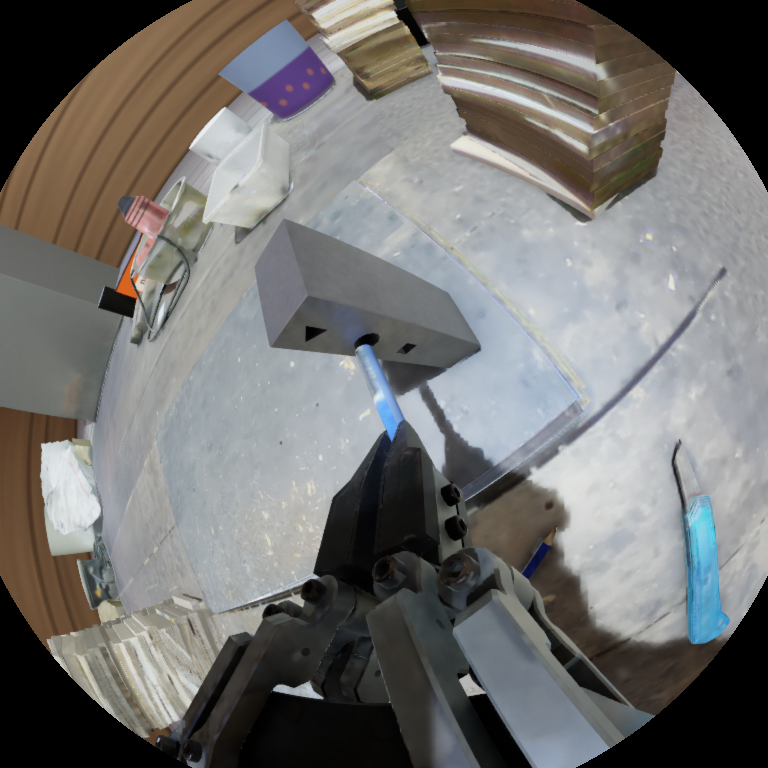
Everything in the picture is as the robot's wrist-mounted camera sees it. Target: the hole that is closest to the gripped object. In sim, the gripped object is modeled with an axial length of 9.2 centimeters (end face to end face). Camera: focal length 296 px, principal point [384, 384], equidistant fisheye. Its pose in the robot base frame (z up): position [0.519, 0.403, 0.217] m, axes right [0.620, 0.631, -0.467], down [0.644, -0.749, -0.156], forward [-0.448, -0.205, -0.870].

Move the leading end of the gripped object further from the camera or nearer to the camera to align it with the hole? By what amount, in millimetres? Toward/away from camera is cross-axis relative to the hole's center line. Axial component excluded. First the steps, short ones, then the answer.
Leading end at [363, 351], hole at [366, 341]
Gap along the axis ≈ 1.7 mm
Pushed straight in, it lands at [362, 348]
Its miss has a component of 4.2 px further from the camera
Scale that way ≈ 1.09 px/mm
Offset = 4.2 / 1.09 = 3.9 mm
=> nearer, 3.9 mm
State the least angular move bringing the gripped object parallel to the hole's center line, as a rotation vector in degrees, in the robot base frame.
[4, 12, -6]
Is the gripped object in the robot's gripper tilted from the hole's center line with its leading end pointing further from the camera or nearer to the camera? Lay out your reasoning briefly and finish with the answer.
If it were straight, the gripped object would be seen about 62° from end-on
It's seen about 48° from end-on
Its tail end leans 62 - 48 = 14° nearer to the camera, so its leading end points further from the camera
=> further
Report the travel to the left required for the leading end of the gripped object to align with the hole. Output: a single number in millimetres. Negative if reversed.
-3.0
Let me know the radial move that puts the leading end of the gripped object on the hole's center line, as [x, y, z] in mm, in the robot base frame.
[1.4, 4.0, 2.4]
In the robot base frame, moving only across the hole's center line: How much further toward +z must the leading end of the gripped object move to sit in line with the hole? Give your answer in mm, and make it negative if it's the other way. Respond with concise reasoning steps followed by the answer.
Move to the right ≈ 3.0 mm, along [0.31, 0.87, -0.38]
Move further from the camera ≈ -3.8 mm, along [-0.13, -0.35, -0.93]
z: 3.0 × -0.38 + -3.8 × -0.93 = 2.4 mm
=> 2.4
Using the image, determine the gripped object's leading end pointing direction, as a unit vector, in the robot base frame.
[-0.95, 0.23, -0.21]
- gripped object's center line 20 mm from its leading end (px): [378, 384]
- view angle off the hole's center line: 60 degrees
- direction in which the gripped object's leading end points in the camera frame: [-0.34, -0.75, 0.56]
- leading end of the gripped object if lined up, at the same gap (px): [368, 344]
